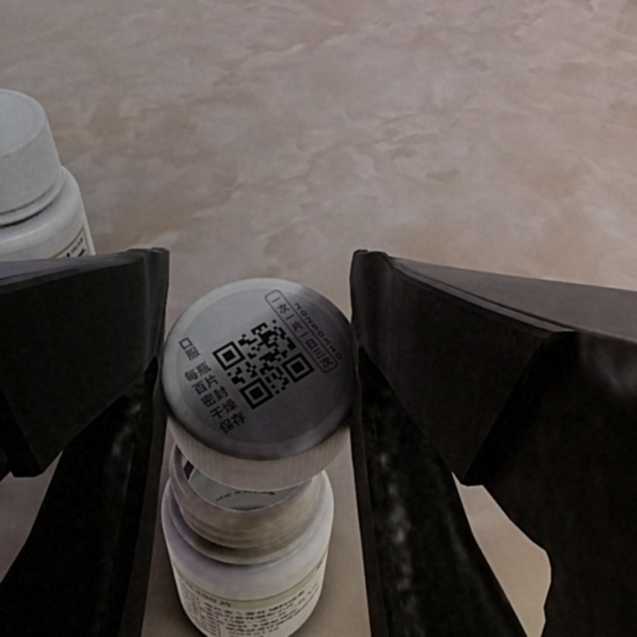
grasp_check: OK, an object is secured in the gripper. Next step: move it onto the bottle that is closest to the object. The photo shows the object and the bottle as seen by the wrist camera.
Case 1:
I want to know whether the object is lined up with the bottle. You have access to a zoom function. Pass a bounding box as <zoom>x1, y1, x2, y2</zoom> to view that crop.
<zoom>130, 270, 420, 560</zoom>
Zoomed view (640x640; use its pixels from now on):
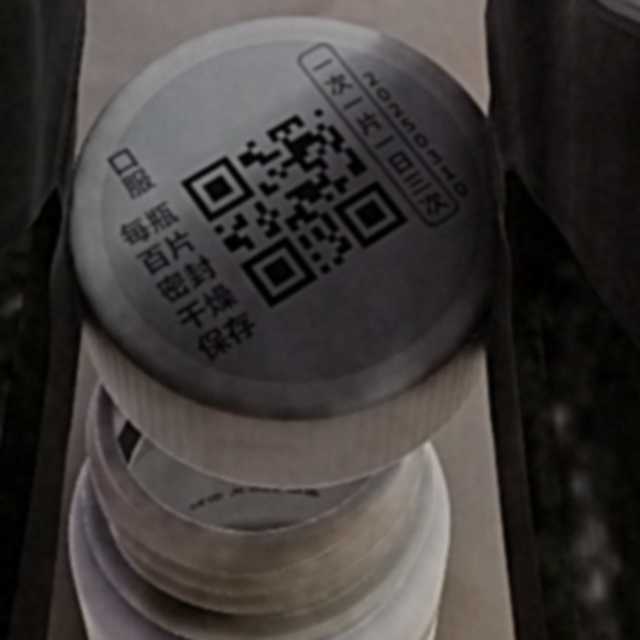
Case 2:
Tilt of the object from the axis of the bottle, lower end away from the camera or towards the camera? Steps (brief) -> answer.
If it were straight, the object would be seen about 36° from end-on
It's seen about 23° from end-on
Its rear end leans 36 - 23 = 13° towards the camera, so its lower end points away from the camera
Answer: away
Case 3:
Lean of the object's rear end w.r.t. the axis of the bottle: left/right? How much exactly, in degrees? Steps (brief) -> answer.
Lower end at (294, 281)
10 mm back along its center line: (294, 211)
If it were straight, that would be at (293, 179)
The difference has a component of 0.5 px left
At about 17.6 px/mm, that's 0.5 / 17.6 = 0.0 mm
Its rear end leans asin(0.0 / 10) = 0° that way
Answer: 0°
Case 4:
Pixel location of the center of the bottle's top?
(257, 399)
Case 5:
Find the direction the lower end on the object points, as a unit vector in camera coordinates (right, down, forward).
[-0.07, 0.50, 0.86]
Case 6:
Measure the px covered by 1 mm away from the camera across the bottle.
12.7
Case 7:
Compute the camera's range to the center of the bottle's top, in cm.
10.6 cm
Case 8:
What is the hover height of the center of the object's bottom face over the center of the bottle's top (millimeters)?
13.5 mm
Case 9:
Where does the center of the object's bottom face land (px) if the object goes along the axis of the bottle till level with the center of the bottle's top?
(294, 396)
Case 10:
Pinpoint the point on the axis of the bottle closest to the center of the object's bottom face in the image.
(253, 284)
